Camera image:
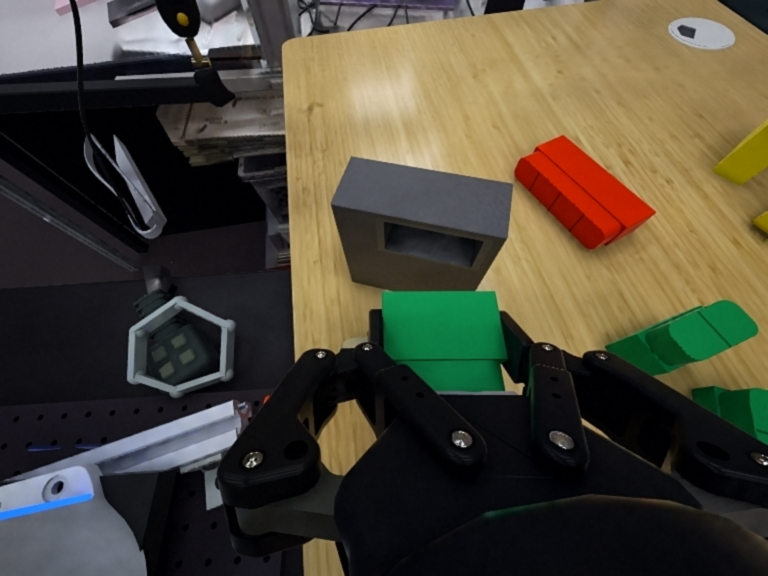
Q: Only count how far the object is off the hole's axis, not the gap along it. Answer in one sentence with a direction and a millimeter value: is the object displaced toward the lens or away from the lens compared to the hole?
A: It is displaced 6.2 mm toward the lens.

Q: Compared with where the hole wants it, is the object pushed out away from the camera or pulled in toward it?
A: Pulled in

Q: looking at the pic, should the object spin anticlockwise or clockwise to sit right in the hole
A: anticlockwise

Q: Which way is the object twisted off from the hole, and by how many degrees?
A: Clockwise, 2°

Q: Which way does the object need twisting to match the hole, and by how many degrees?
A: Counterclockwise, 2°

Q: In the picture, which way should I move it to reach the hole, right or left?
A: left

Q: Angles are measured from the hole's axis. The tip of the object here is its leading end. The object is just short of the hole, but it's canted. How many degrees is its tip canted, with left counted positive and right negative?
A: +15°

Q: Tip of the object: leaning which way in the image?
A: Left
